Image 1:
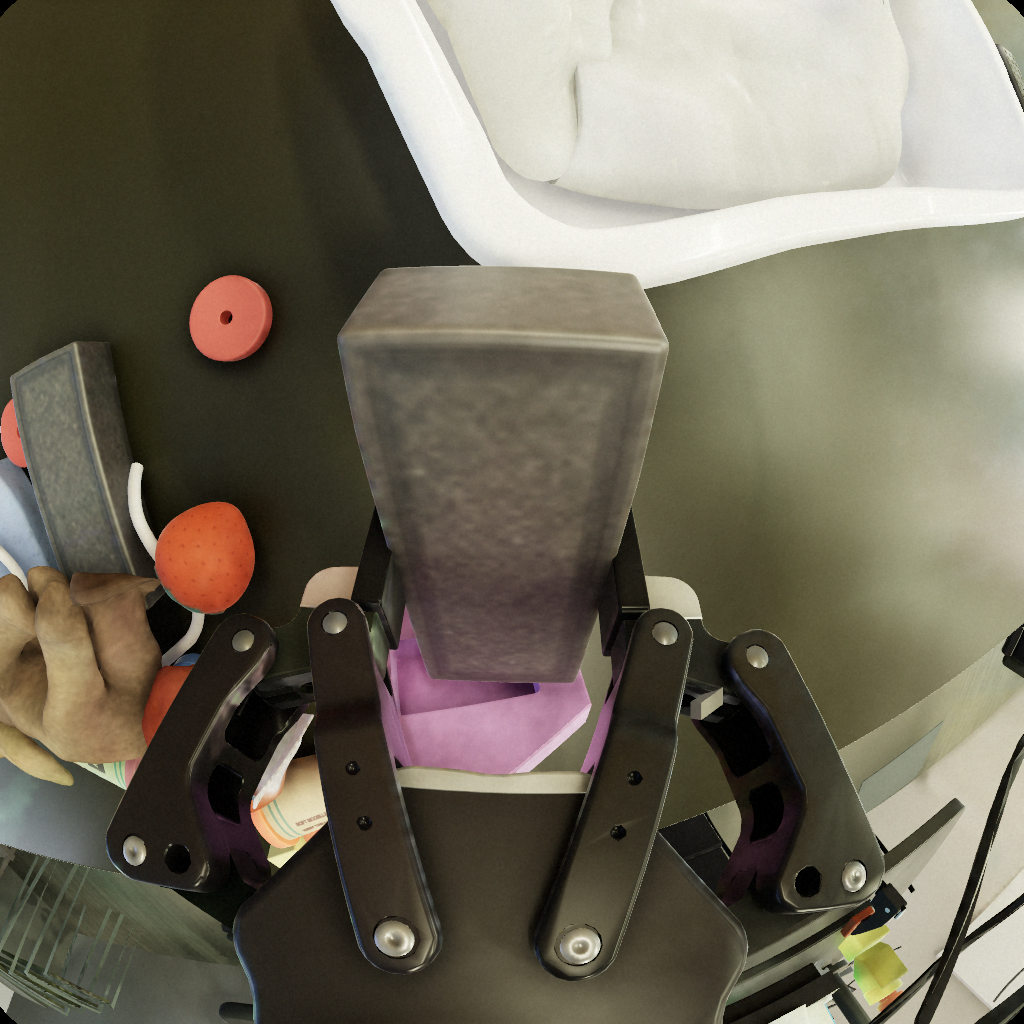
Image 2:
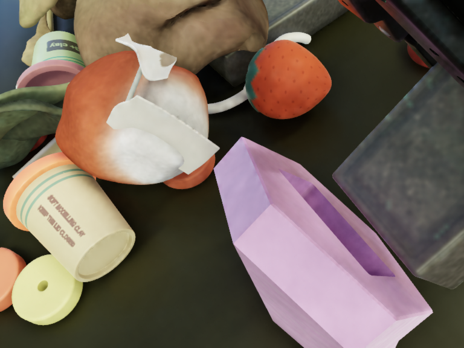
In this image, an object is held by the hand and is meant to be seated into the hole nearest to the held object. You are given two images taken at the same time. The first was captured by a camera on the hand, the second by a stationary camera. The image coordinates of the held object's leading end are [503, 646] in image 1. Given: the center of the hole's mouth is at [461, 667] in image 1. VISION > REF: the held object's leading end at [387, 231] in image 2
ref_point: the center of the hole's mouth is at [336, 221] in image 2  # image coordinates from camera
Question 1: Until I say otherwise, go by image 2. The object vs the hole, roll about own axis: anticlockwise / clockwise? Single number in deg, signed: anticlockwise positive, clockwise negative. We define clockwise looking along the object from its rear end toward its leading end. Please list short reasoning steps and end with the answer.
Across its leading end, its midline runs from [349, 186] to [434, 286]
Matched to the hole, that would run from [342, 183] to [440, 287]
So it's rolled about 13° clockwise
Answer: -13

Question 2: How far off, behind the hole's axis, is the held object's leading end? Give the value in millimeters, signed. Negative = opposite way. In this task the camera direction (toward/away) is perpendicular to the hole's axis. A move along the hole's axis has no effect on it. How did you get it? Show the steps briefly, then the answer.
Image 2: leading end at [387, 231], hole at [336, 221]
Image 1: leading end at [503, 646], hole at [461, 667]
Let g be the gap along the axis, d the offset away from image 2's camera, and s the offset downward in image 2
s ≈ 14.9 mm
In image 2 it looks 10.3 mm out along the axis: 0.98 g + 0.2 d - 0.01 s = 10.3
In image 1 it looks 4.7 mm out along the axis: 0.46 g + 0.85 d + 0.26 s = 4.7
Solving: g = 11.8 mm, d = -5.4 mm
Answer: -5.4

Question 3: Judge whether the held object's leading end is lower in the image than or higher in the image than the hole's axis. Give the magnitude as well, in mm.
Lower, 14.9 mm

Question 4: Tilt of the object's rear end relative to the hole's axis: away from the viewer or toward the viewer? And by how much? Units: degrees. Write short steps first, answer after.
If it were straight, the object would be seen about 82° from end-on
It's seen about 78° from end-on
Its rear end leans 82 - 78 = 4° toward the viewer, so its leading end points away from the viewer
Answer: Toward, 4°
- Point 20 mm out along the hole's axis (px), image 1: [456, 640]
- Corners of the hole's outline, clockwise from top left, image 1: [388, 641], [522, 620], [541, 692], [394, 716]
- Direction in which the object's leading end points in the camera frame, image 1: [-0.02, 0.67, 0.74]
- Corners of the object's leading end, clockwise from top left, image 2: [328, 175], [368, 196], [452, 292], [413, 279]
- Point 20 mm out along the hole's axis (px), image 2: [374, 185]
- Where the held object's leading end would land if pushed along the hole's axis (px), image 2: [363, 253]
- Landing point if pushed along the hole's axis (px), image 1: [503, 661]

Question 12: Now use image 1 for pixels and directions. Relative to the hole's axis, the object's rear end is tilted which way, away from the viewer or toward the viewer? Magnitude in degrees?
Toward, 3°

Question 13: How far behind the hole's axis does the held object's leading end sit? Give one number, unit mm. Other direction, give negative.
+0.6

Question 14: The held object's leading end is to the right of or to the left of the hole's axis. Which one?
Right
